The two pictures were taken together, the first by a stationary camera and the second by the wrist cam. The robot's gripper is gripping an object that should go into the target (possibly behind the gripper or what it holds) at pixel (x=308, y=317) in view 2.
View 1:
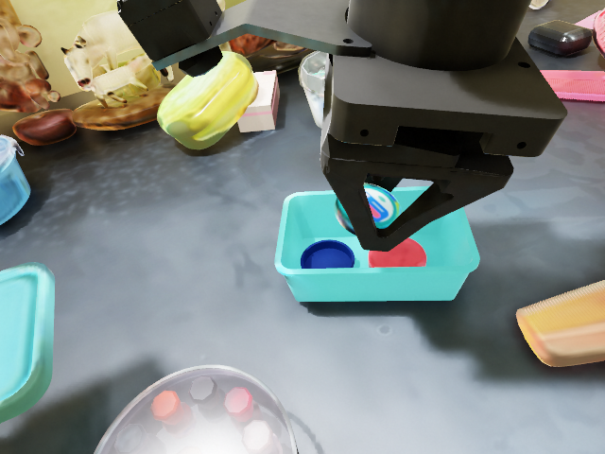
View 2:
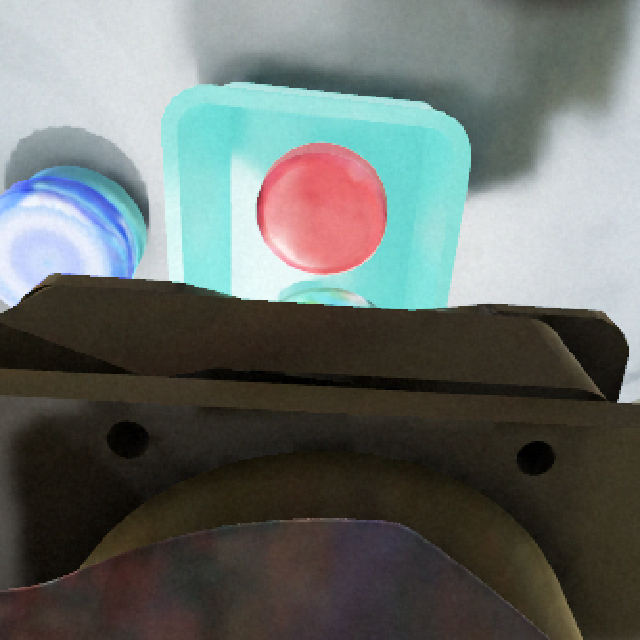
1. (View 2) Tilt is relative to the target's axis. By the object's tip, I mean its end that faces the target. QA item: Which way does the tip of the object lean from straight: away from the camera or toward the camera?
The tip leans 16° away from the camera.

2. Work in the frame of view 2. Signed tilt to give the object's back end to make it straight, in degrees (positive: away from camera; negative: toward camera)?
+16°

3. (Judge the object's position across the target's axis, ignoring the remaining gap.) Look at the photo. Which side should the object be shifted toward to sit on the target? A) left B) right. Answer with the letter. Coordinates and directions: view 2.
A

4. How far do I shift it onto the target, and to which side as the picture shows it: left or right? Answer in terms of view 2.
5.8 mm to the left

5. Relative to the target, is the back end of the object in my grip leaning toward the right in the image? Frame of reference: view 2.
Yes

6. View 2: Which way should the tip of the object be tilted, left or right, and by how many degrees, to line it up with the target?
Right, 2 degrees

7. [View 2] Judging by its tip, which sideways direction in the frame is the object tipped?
Left

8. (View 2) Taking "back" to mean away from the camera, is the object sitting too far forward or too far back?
too far back

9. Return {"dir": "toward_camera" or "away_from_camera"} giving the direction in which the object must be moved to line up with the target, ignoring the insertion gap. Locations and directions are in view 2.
{"dir": "toward_camera"}

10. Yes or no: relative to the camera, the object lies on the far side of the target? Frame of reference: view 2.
Yes
